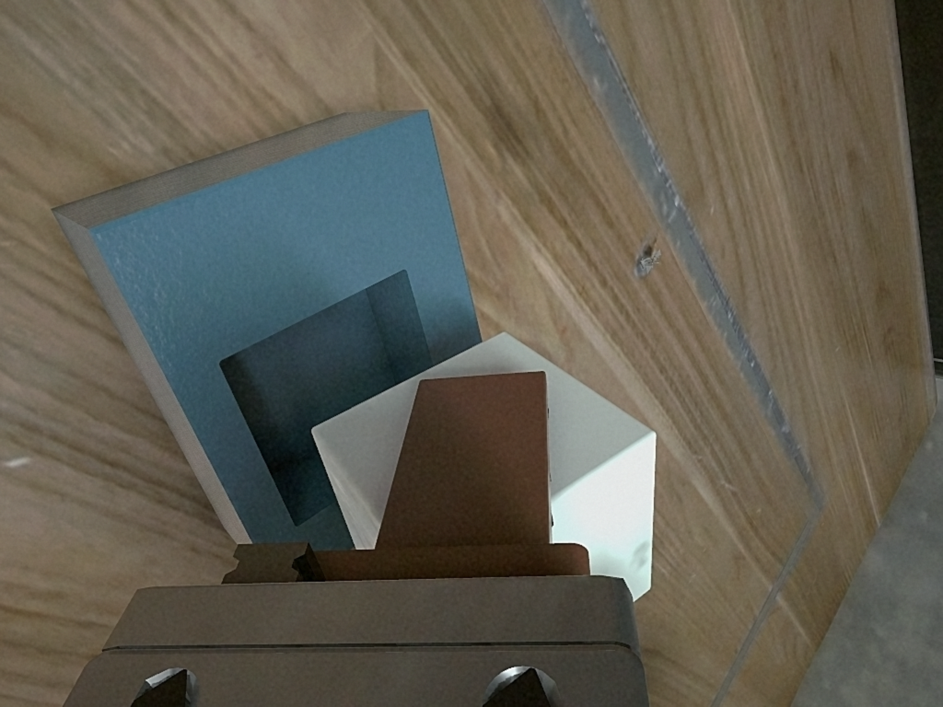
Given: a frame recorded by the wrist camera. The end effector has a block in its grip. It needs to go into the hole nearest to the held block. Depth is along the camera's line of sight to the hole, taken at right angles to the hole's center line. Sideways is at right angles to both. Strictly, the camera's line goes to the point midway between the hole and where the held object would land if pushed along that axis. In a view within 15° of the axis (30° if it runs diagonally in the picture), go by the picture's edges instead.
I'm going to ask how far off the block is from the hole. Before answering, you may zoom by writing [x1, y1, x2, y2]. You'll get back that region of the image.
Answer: [60, 200, 560, 700]
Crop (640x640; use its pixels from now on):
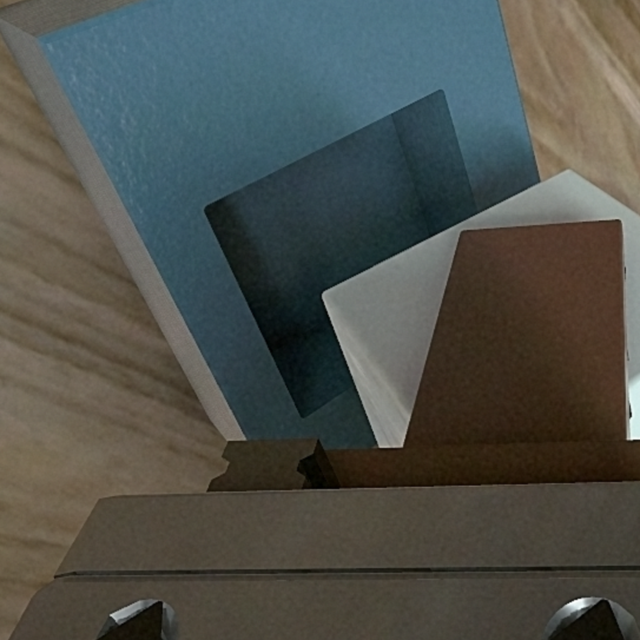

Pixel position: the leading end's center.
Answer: (476, 324)

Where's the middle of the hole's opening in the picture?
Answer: (372, 253)

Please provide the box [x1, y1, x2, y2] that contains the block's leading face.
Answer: [318, 165, 593, 475]

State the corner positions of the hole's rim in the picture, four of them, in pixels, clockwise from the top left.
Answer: (202, 207), (443, 87), (499, 286), (302, 420)

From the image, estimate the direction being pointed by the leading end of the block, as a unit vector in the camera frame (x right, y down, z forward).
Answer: [-0.55, -0.42, 0.72]

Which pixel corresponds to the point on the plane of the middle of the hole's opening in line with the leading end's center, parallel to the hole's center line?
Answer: (399, 277)

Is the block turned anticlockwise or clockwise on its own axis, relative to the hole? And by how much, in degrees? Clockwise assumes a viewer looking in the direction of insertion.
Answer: 0 degrees

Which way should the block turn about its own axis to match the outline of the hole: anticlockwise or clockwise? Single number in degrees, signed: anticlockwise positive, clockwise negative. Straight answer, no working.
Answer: 0

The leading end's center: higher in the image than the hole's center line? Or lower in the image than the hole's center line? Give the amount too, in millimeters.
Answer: 1.5 mm lower

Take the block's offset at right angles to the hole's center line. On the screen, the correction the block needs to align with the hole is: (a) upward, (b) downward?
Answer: (a) upward

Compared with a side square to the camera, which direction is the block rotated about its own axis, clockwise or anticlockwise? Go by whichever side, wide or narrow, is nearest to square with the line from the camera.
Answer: Clockwise

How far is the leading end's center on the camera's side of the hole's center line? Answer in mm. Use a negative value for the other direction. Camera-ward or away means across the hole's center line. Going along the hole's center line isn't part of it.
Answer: -10.0

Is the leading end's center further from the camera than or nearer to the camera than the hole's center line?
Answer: Further

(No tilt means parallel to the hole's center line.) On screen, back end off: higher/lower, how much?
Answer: Lower, 11°

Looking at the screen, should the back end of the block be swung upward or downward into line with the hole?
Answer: upward

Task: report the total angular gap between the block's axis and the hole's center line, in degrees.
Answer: 11
